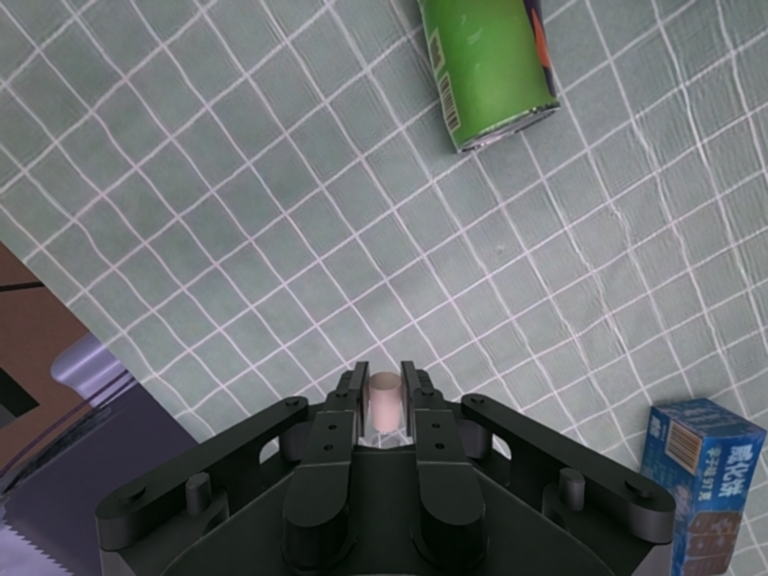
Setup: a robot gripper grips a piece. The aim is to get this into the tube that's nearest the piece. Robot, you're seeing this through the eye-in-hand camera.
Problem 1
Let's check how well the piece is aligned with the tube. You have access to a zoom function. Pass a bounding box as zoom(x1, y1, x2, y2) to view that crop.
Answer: zoom(320, 360, 450, 490)
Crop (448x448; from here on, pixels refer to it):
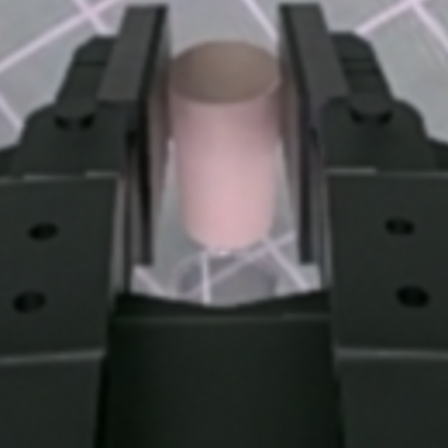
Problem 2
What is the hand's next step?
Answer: Shift the piece 0.001 m to the left and 0.005 m toward the viewer. Then guide it straight in.
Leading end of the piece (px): (227, 217)
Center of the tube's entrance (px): (225, 291)
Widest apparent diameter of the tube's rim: 104 px
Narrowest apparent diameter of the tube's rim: 84 px
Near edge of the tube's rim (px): (226, 336)
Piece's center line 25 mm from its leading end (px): (224, 85)
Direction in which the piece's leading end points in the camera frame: [0.02, 0.97, 0.25]
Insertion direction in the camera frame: [0.02, 0.96, 0.26]
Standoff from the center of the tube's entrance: 0.010 m
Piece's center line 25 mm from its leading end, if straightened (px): (224, 86)
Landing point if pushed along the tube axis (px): (228, 267)
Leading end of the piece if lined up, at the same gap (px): (224, 239)
